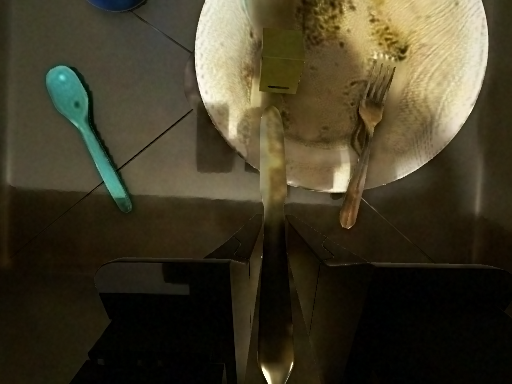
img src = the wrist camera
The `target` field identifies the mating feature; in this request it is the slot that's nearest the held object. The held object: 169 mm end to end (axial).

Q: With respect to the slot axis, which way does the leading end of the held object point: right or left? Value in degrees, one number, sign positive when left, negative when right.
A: 0.3
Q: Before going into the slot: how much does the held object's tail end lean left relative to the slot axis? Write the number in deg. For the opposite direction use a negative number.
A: -0.3
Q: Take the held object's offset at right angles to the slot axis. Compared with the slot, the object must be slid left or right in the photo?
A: Right
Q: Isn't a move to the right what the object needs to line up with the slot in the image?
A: Yes
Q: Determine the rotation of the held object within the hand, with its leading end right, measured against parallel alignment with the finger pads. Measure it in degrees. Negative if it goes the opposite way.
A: 0.5
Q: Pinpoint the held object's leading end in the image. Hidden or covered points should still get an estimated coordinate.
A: (271, 105)
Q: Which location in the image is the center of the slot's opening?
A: (278, 87)
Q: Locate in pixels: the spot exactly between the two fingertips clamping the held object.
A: (271, 222)
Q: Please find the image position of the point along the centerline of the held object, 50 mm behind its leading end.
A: (271, 157)
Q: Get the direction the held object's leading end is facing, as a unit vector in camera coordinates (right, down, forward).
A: [0.03, -0.91, 0.41]
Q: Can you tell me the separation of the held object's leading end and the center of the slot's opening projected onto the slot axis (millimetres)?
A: 23.8 mm
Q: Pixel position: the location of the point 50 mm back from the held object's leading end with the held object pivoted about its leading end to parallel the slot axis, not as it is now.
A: (271, 156)
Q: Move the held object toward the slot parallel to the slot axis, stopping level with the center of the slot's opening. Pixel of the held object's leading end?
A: (271, 86)
